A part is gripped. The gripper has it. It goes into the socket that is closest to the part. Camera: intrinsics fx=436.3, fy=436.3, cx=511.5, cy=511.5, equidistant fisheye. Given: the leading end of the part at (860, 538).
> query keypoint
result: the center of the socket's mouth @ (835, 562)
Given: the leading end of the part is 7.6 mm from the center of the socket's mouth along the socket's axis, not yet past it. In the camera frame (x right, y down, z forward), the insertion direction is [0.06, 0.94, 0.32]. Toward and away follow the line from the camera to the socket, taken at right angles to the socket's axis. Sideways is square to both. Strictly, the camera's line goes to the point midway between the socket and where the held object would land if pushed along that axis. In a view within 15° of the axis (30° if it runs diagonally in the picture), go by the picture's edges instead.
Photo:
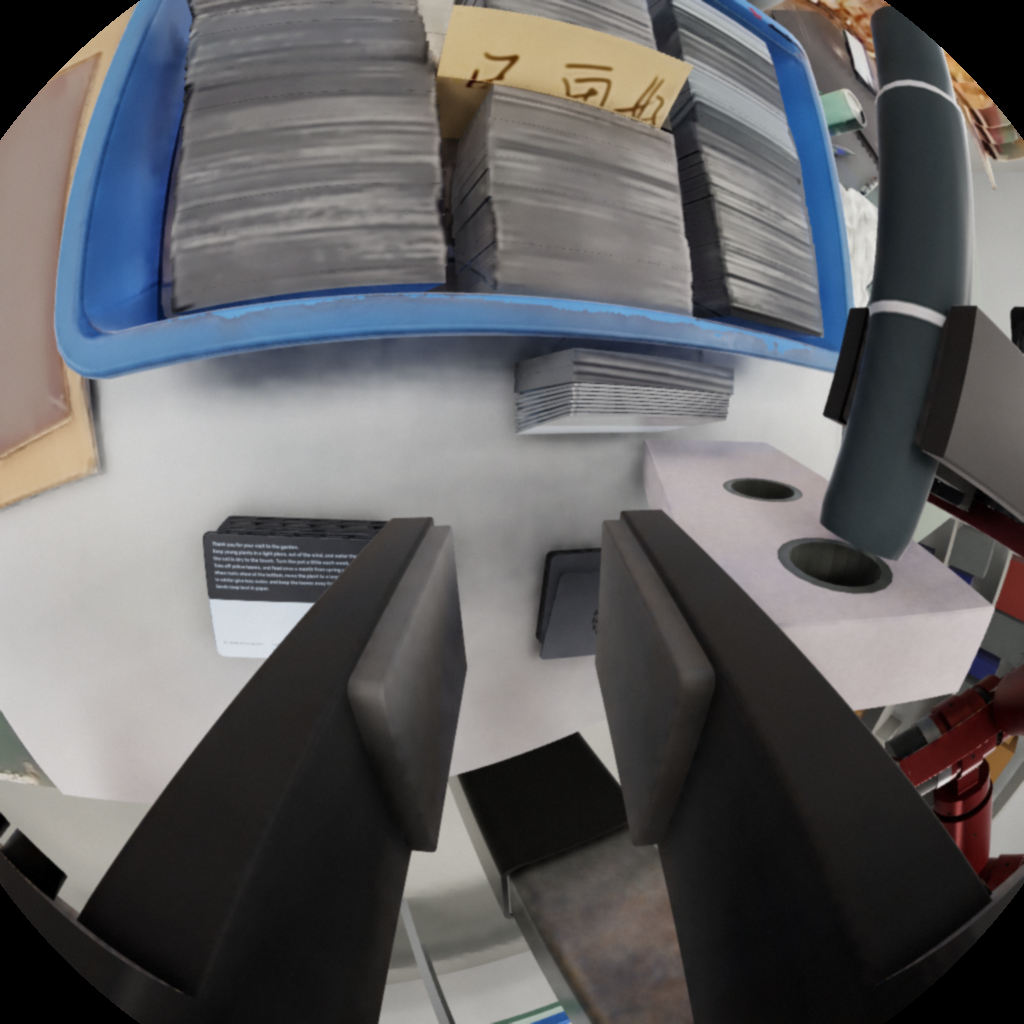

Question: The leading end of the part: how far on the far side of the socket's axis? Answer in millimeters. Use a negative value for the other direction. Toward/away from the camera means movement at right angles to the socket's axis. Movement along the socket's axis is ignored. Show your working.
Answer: Leading end at (860, 538), socket at (835, 562)
Gap along the axis ≈ 7.6 mm
Pushed straight in, it lands at (852, 571)
Its miss has a component of 4.2 px to the near side
Scale that way ≈ 1.72 px/mm
Offset = 4.2 / 1.72 = 2.4 mm
So: -2.4
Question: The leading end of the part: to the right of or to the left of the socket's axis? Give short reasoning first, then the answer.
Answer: Leading end at (860, 538), socket at (835, 562)
Gap along the axis ≈ 7.6 mm
Pushed straight in, it lands at (852, 571)
Its miss has a component of 18.5 px right
Scale that way ≈ 4.07 px/mm
Offset = 18.5 / 4.07 = 4.5 mm
So: right
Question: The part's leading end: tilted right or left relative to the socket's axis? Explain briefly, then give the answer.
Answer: Leading end at (860, 538)
50 mm back along its center line: (919, 315)
If it were straight, that would be at (878, 297)
The difference has a component of 43.2 px right
At about 4.42 px/mm, that's 43.2 / 4.42 = 9.8 mm
Its back end leans asin(9.8 / 50) = 11° that way, so its leading end points left
So: left
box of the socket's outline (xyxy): [789, 542, 881, 586]
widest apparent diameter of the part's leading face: 91 px
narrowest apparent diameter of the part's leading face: 16 px
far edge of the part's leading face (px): (859, 530)
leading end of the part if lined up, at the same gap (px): (842, 530)
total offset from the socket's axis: 5.2 mm
